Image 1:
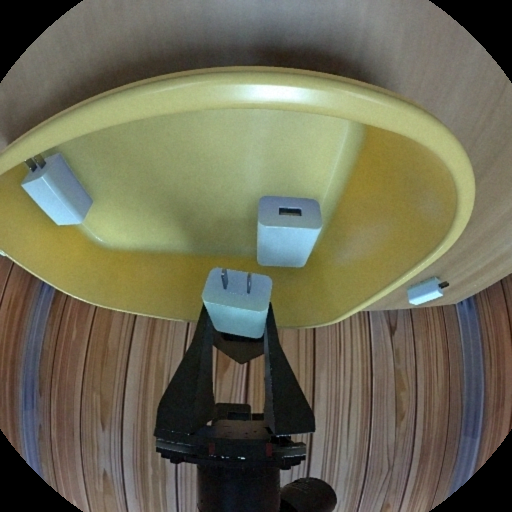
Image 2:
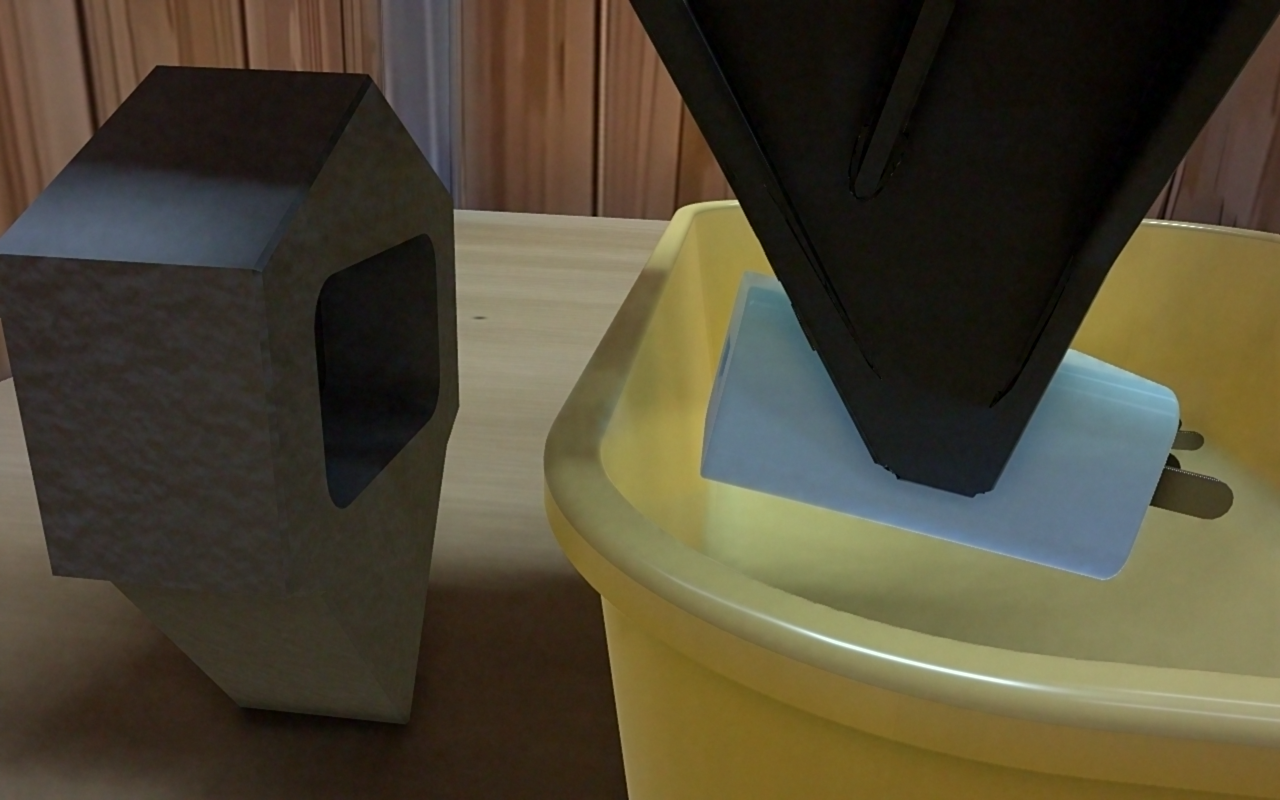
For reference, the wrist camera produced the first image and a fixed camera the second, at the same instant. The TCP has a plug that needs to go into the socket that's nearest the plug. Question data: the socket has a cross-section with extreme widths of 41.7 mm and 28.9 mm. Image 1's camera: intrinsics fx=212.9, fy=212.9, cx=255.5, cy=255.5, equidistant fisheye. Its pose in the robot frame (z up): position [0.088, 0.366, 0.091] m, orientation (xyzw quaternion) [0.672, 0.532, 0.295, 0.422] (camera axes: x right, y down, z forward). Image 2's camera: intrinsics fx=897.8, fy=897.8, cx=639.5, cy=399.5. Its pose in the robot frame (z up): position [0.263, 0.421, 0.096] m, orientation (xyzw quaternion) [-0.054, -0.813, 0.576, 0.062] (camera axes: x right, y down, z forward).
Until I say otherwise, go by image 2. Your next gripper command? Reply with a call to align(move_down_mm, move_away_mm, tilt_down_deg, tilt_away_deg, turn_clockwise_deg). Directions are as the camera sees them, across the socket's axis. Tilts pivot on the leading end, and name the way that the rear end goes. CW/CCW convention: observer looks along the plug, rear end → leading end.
align(2.3, 0.9, -10, -2, -7)
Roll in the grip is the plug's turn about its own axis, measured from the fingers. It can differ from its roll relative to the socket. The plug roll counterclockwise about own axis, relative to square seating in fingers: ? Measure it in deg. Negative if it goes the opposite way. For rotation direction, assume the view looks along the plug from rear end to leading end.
-10
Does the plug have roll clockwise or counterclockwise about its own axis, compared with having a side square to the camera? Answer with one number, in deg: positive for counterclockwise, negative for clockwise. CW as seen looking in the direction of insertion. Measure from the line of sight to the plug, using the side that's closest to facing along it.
+9
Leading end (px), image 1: [240, 320]
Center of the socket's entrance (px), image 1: [243, 326]
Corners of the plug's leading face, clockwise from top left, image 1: [220, 302], [267, 310], [262, 339], [212, 330]
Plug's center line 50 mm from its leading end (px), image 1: [237, 286]
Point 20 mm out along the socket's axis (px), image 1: [242, 323]
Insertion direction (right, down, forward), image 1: [0.00, 0.47, 0.88]
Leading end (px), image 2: [723, 363]
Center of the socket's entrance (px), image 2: [388, 358]
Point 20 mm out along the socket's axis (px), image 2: [535, 368]
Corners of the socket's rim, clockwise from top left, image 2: [310, 284], [434, 227], [441, 407], [330, 525]
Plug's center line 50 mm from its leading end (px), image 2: [1107, 458]
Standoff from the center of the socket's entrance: 45 mm
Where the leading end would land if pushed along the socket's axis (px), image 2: [387, 340]
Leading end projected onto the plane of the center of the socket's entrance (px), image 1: [243, 329]
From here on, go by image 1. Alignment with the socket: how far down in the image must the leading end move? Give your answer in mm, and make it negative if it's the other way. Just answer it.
-3
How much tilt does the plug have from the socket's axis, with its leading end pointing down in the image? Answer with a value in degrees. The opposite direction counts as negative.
+10
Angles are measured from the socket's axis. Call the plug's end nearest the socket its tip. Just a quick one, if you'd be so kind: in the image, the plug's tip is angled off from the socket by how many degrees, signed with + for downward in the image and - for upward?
+10°
